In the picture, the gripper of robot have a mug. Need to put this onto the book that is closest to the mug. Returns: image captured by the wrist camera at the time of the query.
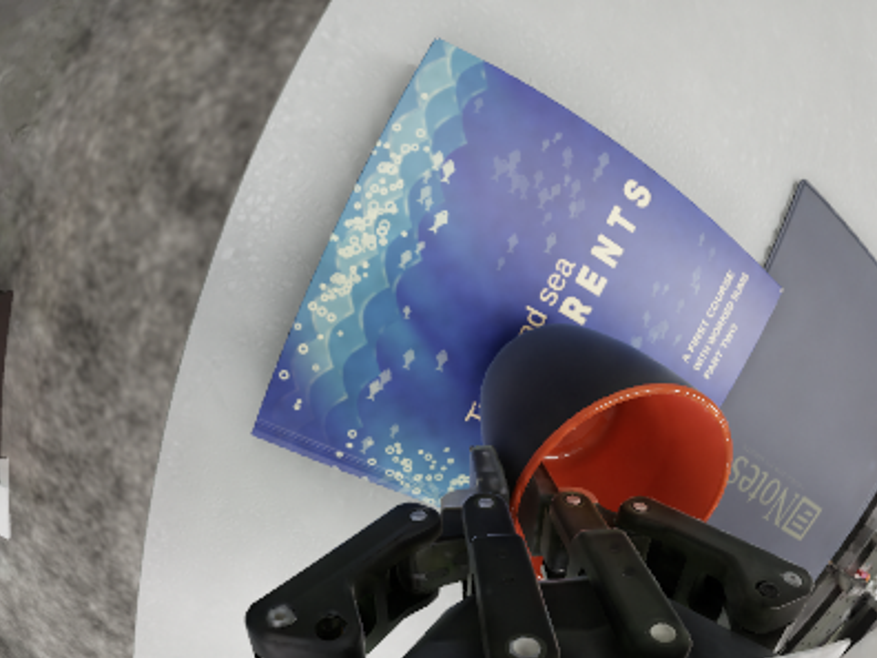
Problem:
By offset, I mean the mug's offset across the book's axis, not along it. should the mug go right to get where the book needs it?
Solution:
yes
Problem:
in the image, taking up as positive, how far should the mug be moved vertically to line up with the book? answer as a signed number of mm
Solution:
+19.9 mm
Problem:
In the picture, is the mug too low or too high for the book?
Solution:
It's too low in the picture.
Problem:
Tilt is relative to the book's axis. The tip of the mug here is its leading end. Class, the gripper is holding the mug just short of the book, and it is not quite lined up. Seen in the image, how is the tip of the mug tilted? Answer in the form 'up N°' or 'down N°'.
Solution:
up 6°
